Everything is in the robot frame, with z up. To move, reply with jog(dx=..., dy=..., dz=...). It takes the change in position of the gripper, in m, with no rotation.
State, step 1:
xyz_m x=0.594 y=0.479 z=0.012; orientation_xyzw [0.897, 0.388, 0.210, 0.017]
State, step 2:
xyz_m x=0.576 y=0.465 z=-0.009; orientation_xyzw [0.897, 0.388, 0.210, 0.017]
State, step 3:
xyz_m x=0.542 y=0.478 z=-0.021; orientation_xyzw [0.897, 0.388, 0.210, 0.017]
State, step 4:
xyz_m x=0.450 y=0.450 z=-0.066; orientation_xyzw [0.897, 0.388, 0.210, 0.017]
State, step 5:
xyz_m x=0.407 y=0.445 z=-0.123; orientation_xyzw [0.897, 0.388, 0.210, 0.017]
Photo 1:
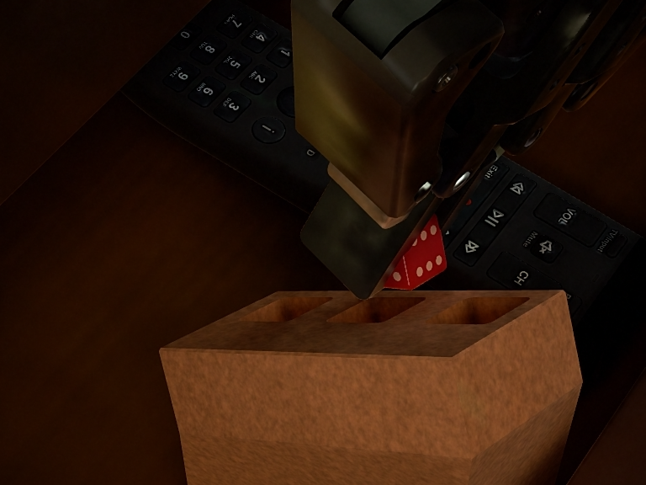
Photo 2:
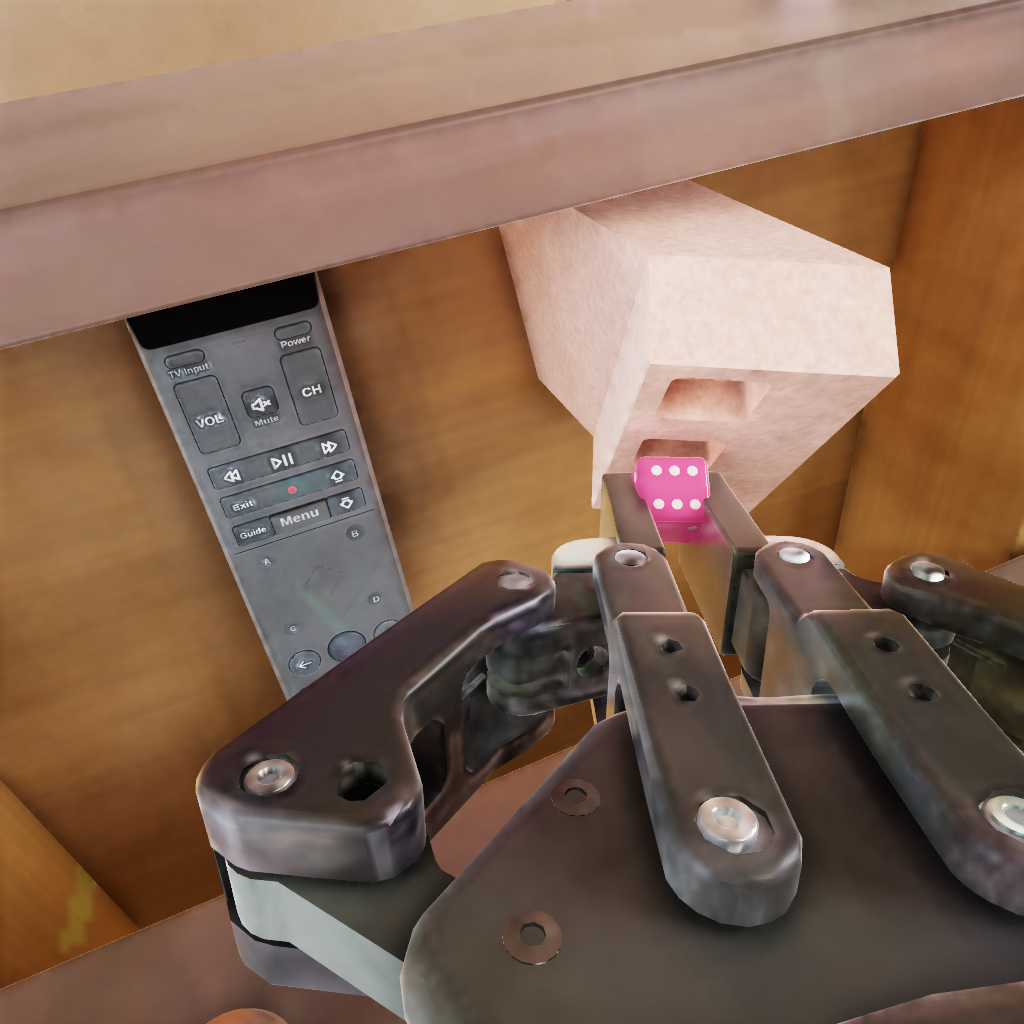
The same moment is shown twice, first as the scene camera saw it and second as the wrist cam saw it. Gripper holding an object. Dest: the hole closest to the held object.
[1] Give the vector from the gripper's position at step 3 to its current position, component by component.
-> x=-0.135 y=-0.033 z=-0.102

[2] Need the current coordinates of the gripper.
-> x=0.407 y=0.445 z=-0.123

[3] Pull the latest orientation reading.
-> [0.897, 0.388, 0.210, 0.017]
